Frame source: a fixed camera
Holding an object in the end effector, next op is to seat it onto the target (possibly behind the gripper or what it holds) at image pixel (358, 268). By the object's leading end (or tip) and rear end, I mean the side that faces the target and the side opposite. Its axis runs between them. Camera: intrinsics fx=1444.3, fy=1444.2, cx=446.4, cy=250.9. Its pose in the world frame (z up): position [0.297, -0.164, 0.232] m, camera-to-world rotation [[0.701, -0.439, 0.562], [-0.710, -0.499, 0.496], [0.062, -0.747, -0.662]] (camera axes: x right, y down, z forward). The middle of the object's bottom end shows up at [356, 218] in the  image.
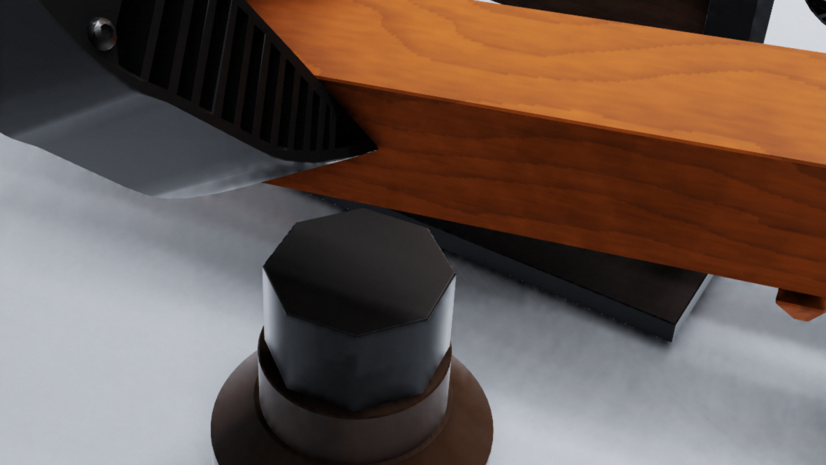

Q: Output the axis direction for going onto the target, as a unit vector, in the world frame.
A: [0.00, 0.00, -1.00]
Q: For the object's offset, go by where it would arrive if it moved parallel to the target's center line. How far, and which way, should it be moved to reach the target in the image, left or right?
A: 1 mm right
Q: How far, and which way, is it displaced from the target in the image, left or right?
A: 1 mm left
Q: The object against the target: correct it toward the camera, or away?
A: away
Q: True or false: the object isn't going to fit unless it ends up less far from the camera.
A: False
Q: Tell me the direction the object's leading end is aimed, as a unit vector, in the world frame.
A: [0.22, -0.04, -0.97]
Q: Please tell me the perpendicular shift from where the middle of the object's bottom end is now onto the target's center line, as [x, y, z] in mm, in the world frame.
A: [1.7, 0.7, 0.0]
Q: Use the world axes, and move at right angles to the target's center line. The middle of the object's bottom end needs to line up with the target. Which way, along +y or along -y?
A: +y
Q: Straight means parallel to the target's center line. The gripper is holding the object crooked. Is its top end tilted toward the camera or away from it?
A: toward
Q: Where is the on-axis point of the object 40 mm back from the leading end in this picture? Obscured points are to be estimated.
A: [307, 28]
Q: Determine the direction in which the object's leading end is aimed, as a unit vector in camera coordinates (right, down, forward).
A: [0.12, 0.65, 0.75]
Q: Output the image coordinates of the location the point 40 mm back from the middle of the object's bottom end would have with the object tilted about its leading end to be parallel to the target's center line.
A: [361, 4]
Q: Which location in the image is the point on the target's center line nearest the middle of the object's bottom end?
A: [360, 212]
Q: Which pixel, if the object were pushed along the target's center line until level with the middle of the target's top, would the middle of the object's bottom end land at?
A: [354, 275]
